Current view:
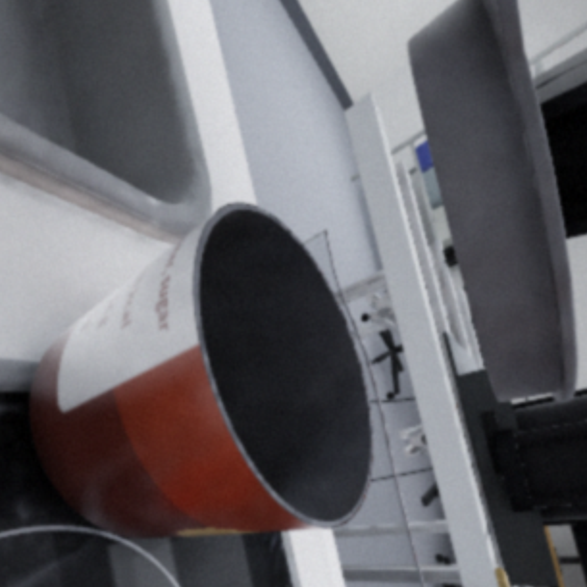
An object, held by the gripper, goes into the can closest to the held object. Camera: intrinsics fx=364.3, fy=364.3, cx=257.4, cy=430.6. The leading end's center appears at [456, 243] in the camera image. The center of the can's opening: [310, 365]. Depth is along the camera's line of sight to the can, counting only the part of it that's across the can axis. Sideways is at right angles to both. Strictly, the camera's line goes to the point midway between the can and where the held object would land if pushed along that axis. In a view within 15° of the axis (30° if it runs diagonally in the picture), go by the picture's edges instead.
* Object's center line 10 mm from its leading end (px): [520, 215]
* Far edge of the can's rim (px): [352, 340]
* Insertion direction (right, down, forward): [-0.79, 0.21, 0.57]
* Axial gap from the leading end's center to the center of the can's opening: 29.3 mm
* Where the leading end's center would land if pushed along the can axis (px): [318, 307]

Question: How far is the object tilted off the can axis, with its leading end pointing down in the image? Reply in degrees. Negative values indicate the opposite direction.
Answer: -1.2

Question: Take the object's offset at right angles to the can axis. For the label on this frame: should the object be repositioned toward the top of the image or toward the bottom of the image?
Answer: Bottom

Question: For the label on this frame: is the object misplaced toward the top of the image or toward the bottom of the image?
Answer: Top

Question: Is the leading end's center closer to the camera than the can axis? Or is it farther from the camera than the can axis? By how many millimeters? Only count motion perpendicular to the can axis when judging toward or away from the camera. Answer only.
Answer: 15.2 mm farther

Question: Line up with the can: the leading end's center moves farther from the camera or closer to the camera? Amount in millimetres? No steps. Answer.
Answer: 15.2 mm closer

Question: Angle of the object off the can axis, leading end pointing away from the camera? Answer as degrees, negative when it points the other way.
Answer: 0.0
